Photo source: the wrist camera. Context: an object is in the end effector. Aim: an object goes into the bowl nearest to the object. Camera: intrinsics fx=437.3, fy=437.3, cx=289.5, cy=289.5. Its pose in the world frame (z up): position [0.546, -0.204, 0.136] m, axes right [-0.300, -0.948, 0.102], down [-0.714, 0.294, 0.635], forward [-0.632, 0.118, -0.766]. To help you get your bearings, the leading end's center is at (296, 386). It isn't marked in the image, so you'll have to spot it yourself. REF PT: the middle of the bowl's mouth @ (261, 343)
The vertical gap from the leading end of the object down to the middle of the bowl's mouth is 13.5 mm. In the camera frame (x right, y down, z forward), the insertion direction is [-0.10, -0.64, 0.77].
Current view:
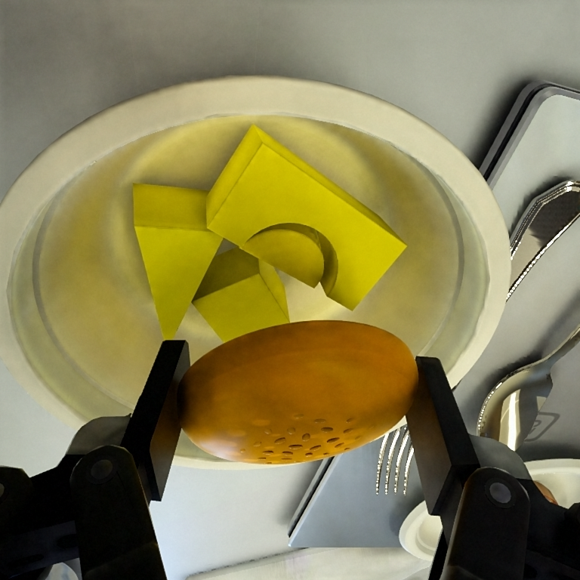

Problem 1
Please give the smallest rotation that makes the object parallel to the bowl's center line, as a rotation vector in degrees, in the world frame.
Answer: [1, 11, 0]

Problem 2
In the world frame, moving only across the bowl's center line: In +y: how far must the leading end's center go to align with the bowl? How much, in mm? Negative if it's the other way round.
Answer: 7

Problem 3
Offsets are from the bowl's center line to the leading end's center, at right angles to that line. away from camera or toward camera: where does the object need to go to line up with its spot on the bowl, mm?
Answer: toward camera, 6 mm

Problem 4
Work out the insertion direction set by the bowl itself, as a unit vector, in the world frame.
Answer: [0.00, 0.00, -1.00]

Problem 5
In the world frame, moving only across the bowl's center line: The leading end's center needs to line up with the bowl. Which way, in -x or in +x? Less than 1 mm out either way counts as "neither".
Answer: +x

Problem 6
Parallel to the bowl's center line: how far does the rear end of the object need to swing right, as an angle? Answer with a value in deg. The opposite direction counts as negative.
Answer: -1.4

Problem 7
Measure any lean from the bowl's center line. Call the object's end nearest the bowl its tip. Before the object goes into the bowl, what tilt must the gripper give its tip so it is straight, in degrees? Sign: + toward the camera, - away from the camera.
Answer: -11.3°
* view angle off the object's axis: 63.7°
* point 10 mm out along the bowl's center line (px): (263, 367)
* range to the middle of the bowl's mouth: 13.9 cm
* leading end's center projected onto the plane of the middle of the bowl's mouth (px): (291, 352)
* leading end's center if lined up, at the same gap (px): (264, 376)
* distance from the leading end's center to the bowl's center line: 11 mm
